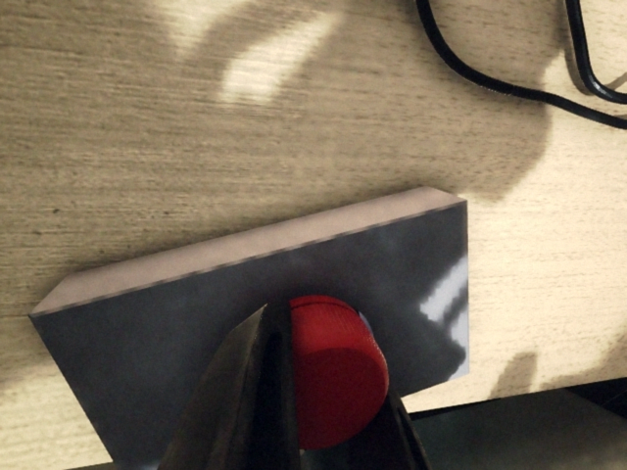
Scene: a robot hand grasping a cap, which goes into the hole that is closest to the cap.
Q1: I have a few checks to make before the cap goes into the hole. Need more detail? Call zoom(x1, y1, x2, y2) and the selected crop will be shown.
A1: zoom(170, 200, 410, 440)
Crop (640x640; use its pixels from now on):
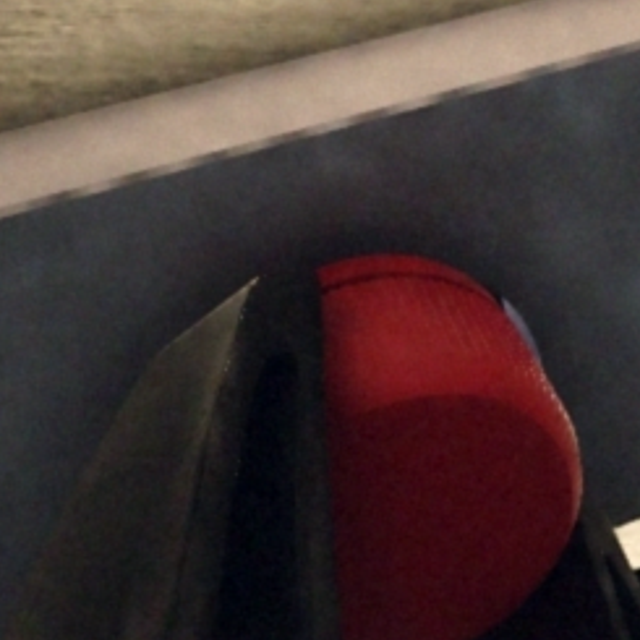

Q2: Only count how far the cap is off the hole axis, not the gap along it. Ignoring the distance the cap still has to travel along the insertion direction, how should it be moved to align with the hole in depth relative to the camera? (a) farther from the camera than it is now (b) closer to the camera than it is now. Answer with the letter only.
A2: a

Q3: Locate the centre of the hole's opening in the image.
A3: [375, 423]

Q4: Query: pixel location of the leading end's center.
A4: [367, 399]

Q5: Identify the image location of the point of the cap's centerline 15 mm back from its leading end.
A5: [410, 517]

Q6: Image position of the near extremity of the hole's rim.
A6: [323, 276]

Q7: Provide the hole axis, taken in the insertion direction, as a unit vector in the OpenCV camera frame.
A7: [-0.24, -0.32, 0.92]

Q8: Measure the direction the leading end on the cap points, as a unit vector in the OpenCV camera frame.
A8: [-0.24, -0.31, 0.92]

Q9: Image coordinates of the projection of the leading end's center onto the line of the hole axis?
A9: [383, 446]

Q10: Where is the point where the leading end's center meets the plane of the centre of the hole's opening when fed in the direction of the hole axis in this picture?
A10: [359, 376]
